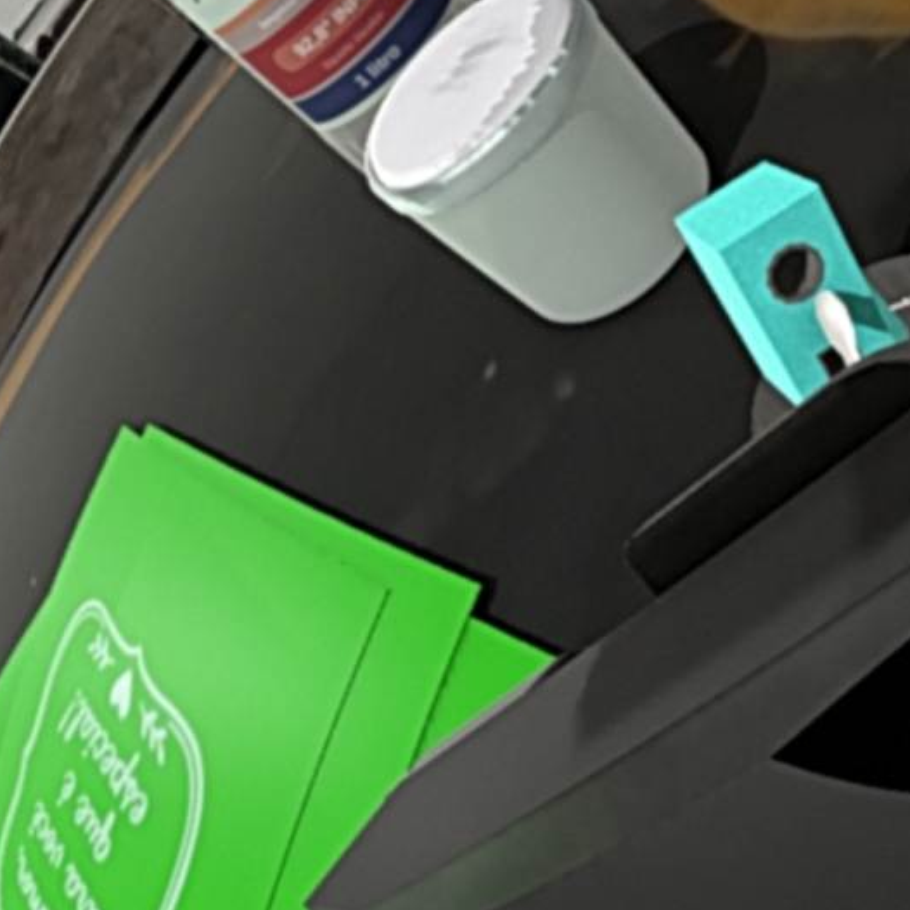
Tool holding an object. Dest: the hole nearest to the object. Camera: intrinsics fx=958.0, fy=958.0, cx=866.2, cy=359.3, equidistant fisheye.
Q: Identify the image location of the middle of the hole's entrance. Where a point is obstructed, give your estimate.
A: [795, 273]
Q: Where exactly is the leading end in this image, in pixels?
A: [823, 295]
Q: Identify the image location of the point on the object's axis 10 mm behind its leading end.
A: [839, 330]
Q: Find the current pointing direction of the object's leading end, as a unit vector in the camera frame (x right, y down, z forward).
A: [-0.29, -0.60, 0.74]
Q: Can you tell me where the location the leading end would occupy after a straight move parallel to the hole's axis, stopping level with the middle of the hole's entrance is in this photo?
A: [822, 294]
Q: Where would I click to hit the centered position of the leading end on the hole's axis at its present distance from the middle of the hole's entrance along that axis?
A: [797, 274]
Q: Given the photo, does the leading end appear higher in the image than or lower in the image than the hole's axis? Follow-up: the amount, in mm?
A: 4.4 mm lower
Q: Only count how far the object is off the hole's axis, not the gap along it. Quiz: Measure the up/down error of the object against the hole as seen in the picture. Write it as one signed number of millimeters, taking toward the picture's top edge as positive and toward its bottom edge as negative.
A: -4.4 mm
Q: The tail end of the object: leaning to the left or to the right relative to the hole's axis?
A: left
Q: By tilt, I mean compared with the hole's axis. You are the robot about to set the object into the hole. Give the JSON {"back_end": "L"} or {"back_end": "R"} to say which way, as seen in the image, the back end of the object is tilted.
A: {"back_end": "L"}
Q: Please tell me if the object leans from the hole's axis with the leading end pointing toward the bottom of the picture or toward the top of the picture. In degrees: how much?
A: 16° up
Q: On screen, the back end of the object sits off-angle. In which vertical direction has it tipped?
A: Down
